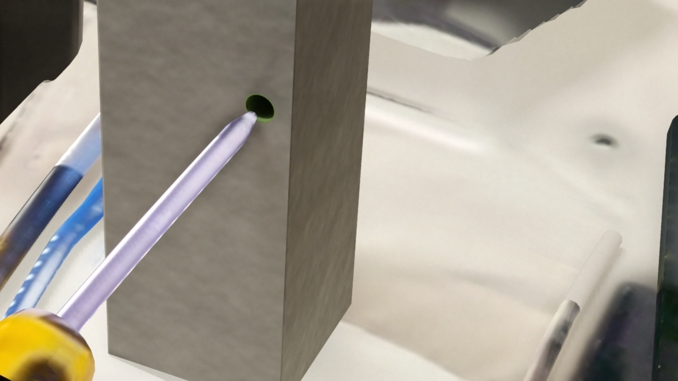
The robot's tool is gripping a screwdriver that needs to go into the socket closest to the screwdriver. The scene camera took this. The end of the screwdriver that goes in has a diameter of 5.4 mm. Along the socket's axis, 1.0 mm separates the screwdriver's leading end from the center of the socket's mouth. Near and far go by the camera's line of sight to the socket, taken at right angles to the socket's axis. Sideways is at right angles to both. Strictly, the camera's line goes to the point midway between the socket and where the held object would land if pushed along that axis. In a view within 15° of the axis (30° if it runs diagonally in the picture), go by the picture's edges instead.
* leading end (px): (252, 115)
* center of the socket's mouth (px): (259, 108)
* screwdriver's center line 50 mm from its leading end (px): (133, 248)
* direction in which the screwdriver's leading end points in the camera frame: [0.43, -0.55, 0.72]
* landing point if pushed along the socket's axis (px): (254, 113)

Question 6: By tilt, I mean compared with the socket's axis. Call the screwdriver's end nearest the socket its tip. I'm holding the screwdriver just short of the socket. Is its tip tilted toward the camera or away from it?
Toward the camera.

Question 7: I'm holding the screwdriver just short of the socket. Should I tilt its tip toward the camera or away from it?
Away from the camera.

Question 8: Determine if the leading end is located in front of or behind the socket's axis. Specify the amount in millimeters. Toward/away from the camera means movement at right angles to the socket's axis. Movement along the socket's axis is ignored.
behind, 2.1 mm

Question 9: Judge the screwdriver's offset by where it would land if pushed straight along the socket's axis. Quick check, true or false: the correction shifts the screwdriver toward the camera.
True
